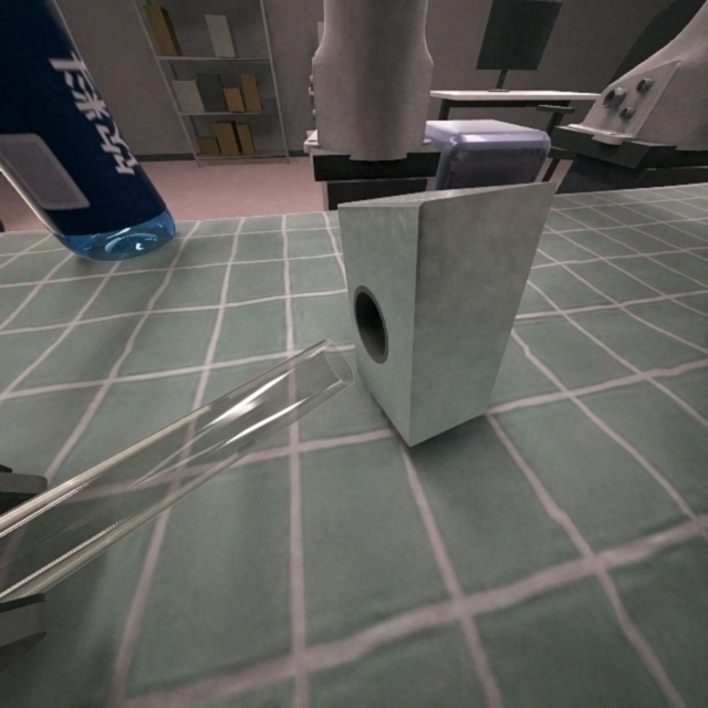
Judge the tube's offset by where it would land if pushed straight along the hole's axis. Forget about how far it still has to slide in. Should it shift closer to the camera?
Yes
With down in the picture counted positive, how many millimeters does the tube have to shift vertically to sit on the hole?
-8.8 mm
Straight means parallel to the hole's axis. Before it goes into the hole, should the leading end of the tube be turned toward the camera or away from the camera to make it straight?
toward
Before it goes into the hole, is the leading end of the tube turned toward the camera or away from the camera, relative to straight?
away
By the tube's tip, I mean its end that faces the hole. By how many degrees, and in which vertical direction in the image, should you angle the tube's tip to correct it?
12° down
